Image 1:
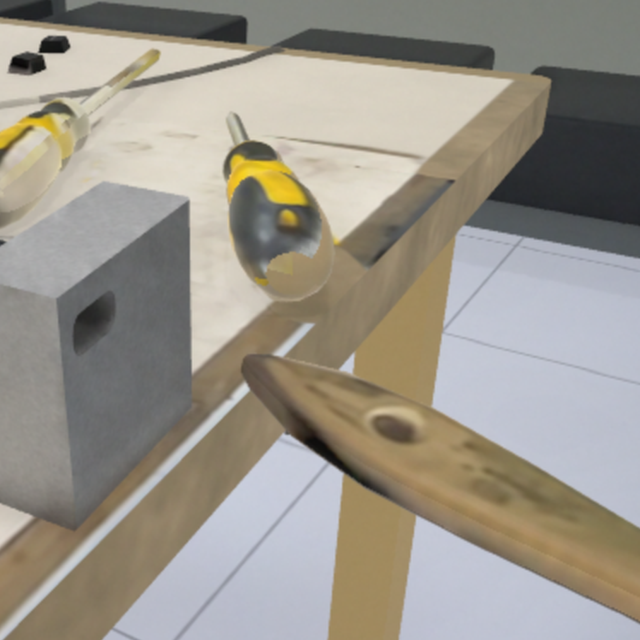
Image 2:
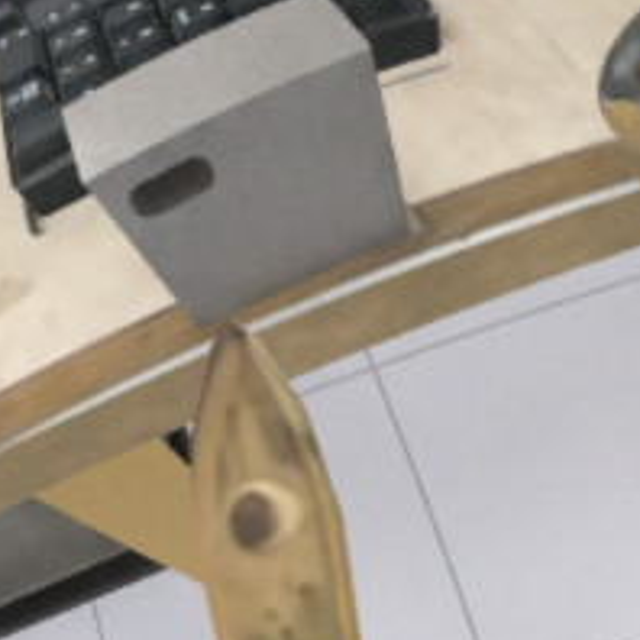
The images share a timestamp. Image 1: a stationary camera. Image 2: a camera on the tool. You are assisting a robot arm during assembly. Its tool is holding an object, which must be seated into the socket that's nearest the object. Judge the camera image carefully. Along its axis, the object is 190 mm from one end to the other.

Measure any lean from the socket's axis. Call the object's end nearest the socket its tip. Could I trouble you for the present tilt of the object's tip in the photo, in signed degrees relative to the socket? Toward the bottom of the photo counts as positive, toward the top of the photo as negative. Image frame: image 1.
-11°
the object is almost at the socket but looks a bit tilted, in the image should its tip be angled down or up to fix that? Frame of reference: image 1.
its tip should be angled down.
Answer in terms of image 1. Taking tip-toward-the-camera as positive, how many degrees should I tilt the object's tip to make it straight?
6 degrees
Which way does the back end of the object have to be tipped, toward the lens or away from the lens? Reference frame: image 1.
Away from the lens
